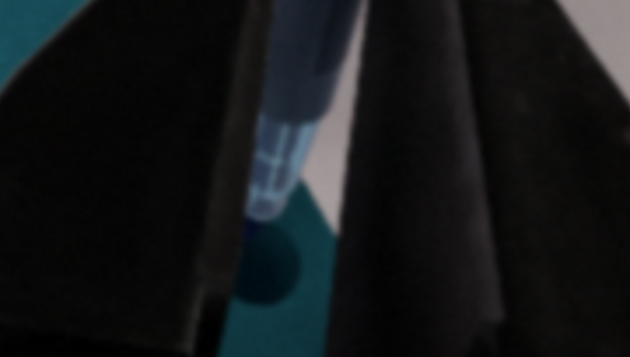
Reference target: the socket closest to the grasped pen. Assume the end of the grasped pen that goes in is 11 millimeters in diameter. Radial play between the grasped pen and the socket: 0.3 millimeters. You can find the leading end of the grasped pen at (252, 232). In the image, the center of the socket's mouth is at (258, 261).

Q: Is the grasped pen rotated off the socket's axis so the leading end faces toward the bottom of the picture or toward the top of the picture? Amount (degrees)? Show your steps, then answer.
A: Leading end at (252, 232)
30 mm back along its center line: (292, 71)
If it were straight, that would be at (316, 133)
The difference has a component of 63.5 px toward the top of the picture
At about 7.99 px/mm, that's 63.5 / 7.99 = 7.9 mm
Its back end leans asin(7.9 / 30) = 15° that way, so its leading end points toward the bottom of the picture
Final answer: Down, 15 degrees
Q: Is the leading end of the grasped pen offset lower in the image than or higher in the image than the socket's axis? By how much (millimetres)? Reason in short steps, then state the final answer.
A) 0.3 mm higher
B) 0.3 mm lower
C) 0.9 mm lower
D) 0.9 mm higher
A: Leading end at (252, 232), socket at (258, 261)
Gap along the axis ≈ 7.3 mm
Pushed straight in, it lands at (238, 253)
Its miss has a component of 6.4 px toward the top of the picture
Scale that way ≈ 7.48 px/mm
Offset = 6.4 / 7.48 = 0.9 mm
Final answer: D
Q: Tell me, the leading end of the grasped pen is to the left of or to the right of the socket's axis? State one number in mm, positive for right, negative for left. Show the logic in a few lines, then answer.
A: Leading end at (252, 232), socket at (258, 261)
Gap along the axis ≈ 7.3 mm
Pushed straight in, it lands at (238, 253)
Its miss has a component of 19.6 px left
Scale that way ≈ 7.45 px/mm
Offset = 19.6 / 7.45 = 2.6 mm
Final answer: -2.6
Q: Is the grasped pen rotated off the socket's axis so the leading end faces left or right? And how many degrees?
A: Right, 4 degrees
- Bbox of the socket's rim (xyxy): [214, 218, 301, 305]
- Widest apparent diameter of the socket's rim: 91 px
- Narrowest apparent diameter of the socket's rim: 82 px
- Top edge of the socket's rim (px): (258, 218)
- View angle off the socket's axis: 25 degrees
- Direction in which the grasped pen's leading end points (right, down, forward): [-0.16, 0.80, 0.58]
